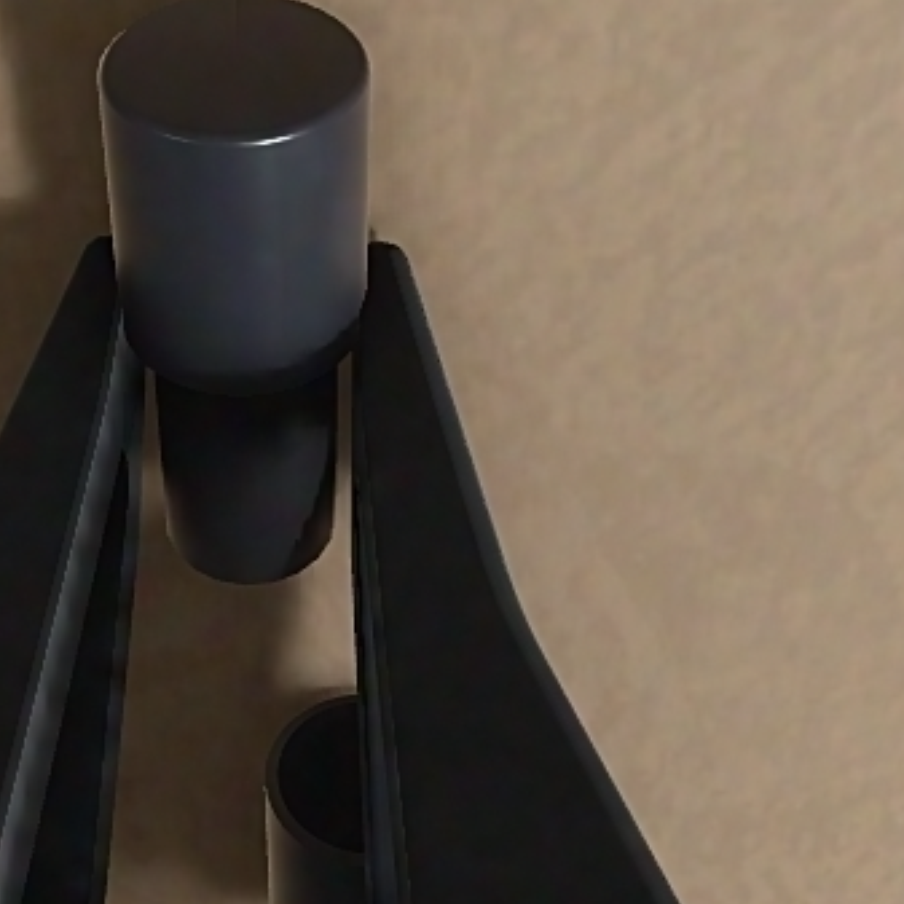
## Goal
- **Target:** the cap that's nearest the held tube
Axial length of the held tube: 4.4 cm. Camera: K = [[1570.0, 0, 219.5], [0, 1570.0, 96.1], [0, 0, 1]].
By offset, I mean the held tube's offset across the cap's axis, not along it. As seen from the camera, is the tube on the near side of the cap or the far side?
far
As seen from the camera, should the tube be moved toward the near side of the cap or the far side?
near
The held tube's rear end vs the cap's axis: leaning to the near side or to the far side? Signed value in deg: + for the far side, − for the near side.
-8
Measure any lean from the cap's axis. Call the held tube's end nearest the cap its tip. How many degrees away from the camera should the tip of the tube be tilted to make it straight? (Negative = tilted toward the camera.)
-8°
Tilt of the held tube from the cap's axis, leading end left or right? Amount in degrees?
Left, 1°
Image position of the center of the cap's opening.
(368, 773)
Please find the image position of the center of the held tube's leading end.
(250, 515)
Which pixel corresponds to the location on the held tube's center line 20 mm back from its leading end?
(243, 330)
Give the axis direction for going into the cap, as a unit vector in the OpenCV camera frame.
[0.04, 0.89, 0.44]
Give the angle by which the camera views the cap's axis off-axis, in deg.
40°
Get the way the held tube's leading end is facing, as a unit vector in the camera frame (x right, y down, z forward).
[0.04, 0.82, 0.57]
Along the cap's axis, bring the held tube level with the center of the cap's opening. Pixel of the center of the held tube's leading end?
(260, 739)
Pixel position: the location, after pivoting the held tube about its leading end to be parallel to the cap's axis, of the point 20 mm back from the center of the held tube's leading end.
(241, 305)
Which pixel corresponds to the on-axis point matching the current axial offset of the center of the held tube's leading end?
(368, 546)
